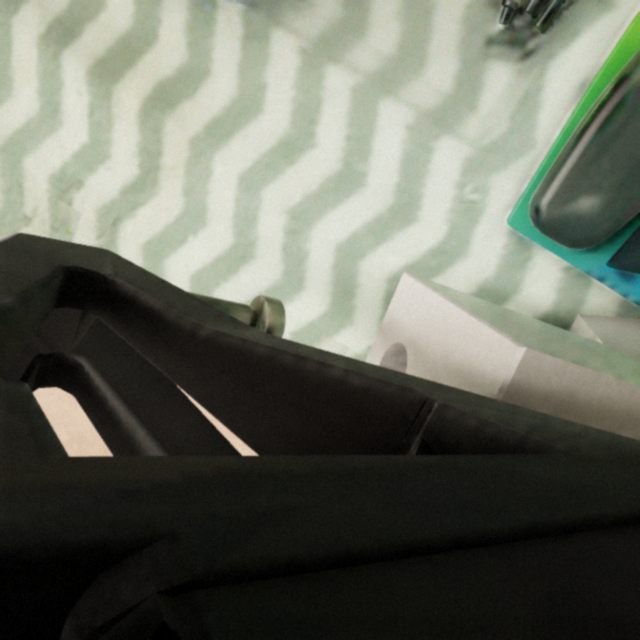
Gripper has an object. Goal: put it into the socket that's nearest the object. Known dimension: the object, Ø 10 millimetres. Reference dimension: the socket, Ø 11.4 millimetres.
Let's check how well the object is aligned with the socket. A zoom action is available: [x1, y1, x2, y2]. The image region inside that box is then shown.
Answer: [170, 260, 450, 540]
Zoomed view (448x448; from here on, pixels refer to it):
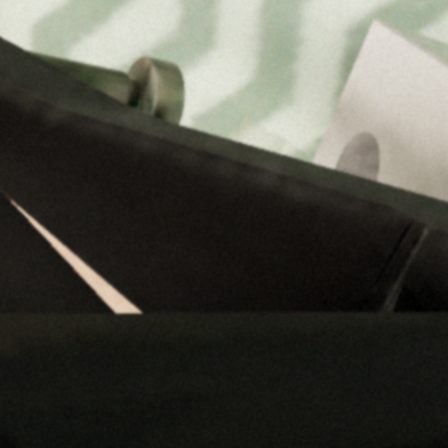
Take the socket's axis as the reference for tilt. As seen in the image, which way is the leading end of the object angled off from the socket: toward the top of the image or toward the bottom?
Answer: top
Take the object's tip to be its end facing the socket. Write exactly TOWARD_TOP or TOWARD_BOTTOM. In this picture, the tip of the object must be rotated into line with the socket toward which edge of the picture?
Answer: TOWARD_BOTTOM
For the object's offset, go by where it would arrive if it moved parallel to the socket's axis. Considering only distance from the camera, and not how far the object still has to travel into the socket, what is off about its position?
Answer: It is too far from the camera
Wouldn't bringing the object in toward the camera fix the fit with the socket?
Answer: Yes
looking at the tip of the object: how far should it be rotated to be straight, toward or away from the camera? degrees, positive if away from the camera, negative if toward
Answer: -11°
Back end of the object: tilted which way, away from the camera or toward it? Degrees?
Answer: Toward the camera, 11°
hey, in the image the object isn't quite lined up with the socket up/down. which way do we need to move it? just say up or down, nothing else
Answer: down
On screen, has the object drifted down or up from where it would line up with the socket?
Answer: Up
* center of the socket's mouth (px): (354, 177)
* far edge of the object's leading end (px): (150, 102)
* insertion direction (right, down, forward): [0.90, 0.29, 0.33]
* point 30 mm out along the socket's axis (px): (119, 107)
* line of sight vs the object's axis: 64 deg
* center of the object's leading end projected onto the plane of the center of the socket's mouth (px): (355, 163)
